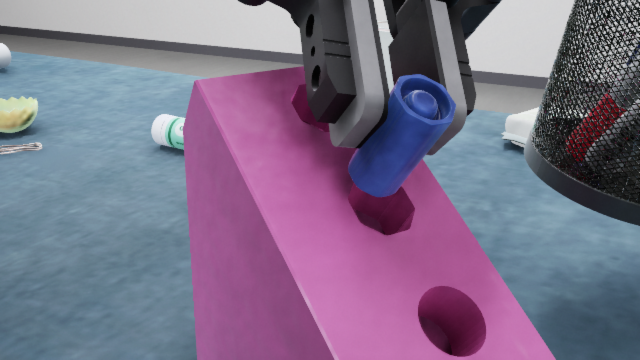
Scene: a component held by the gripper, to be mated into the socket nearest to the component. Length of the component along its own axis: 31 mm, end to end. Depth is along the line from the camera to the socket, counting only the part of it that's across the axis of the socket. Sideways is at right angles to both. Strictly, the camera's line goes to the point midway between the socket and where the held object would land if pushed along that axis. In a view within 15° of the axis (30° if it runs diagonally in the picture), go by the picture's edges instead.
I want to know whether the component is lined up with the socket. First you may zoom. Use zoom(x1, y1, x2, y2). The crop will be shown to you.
zoom(260, 50, 500, 290)
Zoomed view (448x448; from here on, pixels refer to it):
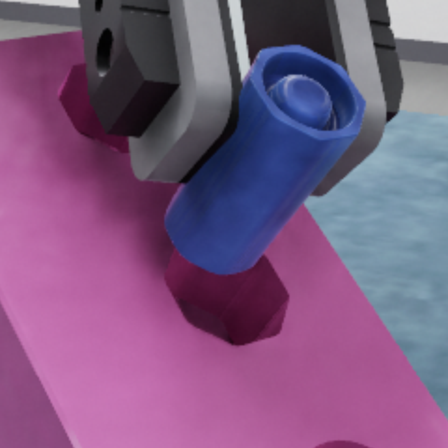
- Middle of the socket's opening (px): (227, 287)
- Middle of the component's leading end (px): (212, 232)
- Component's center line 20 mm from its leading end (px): (271, 145)
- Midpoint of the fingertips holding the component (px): (252, 115)
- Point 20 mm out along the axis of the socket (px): (283, 208)
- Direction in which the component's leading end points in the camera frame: [-0.33, 0.57, 0.75]
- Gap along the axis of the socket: 9.8 mm
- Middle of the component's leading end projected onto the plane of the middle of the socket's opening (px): (187, 269)
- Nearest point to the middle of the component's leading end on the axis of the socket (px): (254, 250)
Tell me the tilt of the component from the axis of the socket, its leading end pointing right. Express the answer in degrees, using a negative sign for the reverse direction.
-0.9
